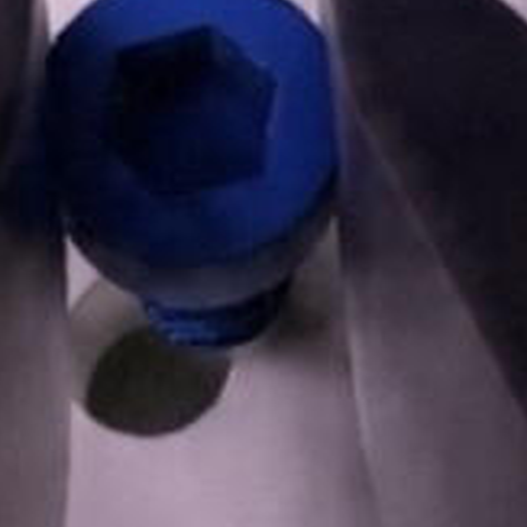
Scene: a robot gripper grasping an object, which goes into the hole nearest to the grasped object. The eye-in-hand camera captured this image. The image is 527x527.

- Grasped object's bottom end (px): (212, 272)
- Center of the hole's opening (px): (147, 348)
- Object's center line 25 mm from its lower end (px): (192, 134)
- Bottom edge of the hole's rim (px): (147, 435)
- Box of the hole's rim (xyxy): [62, 263, 233, 434]
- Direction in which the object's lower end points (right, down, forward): [0.04, 0.39, 0.92]
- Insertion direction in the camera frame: [0.04, 0.41, 0.91]
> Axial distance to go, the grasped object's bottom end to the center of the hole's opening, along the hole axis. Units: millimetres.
Unclear from nearly end-on: about 0 to 5 mm. A side view would help.
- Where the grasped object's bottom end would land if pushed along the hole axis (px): (215, 288)
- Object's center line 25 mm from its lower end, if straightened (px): (191, 123)
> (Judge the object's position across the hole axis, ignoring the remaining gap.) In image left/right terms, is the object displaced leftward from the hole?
No
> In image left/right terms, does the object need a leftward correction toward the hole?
Yes
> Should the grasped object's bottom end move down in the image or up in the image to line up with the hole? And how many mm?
Down, 3 mm
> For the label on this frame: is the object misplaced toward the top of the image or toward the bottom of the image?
Top
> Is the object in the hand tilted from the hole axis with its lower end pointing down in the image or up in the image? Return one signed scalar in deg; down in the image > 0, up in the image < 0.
-1
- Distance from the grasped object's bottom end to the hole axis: 5 mm
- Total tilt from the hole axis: 1°
